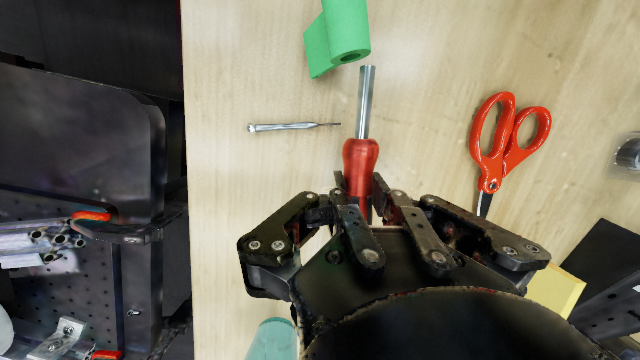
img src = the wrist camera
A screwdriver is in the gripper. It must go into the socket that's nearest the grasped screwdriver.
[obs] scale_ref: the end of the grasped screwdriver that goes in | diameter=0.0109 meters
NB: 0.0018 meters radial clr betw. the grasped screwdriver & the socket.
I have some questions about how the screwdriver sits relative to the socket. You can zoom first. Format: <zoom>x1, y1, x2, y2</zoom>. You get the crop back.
<zoom>320, 20, 440, 140</zoom>
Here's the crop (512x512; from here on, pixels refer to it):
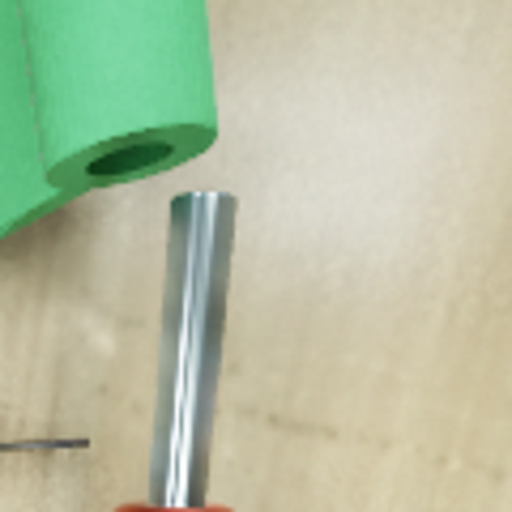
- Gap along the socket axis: 8.6 mm
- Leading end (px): (204,198)
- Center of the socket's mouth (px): (129,160)
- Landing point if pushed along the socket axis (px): (198,138)

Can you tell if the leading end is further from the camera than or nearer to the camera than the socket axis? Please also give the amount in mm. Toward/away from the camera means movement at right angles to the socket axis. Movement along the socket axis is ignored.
Hard to tell from this view: somewhere between 11.0 mm nearer and 0.0 mm. I'd look again from closer, or from another side.
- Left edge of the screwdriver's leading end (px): (170,198)
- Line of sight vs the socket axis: 76°
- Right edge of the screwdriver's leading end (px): (238,197)
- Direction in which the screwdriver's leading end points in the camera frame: [0.02, -0.95, -0.32]
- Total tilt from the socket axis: 12°
